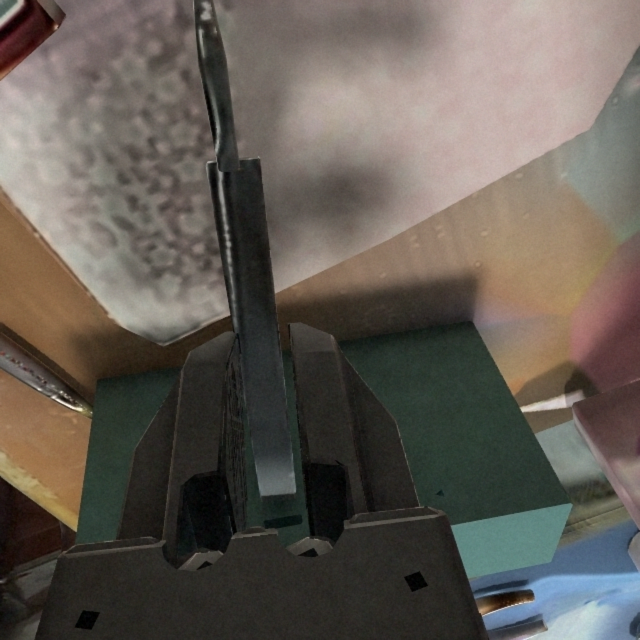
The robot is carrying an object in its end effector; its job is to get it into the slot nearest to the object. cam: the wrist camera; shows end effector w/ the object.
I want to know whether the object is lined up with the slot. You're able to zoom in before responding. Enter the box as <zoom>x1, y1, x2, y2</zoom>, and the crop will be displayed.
<zoom>200, 390, 370, 560</zoom>
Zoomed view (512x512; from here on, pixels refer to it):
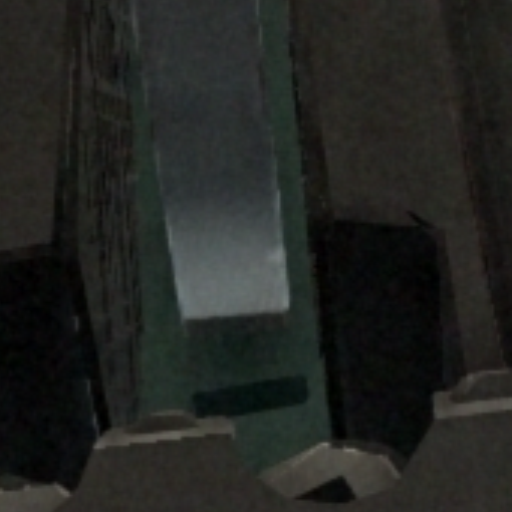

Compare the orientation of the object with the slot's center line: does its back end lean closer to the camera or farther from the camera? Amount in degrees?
farther, 4°

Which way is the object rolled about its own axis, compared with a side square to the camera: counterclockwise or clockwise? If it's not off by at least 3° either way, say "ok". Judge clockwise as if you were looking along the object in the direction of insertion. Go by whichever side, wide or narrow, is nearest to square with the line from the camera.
clockwise

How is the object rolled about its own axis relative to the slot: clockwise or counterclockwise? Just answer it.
clockwise

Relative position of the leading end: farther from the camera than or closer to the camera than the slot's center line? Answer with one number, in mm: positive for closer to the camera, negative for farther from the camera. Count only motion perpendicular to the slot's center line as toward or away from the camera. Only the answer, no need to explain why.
-6.5

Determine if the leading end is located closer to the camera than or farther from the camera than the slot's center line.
farther

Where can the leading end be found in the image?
[238, 327]

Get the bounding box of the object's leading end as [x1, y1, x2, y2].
[184, 313, 292, 341]

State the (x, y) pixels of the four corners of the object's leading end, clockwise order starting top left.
[184, 324], [291, 313], [292, 331], [184, 341]

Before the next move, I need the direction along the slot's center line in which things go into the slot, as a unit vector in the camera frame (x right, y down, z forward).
[0.05, 0.75, 0.66]

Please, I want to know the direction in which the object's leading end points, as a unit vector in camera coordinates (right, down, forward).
[0.05, 0.80, 0.60]

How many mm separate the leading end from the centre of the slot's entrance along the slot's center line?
1.1 mm

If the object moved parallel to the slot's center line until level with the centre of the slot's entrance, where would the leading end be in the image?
[239, 334]
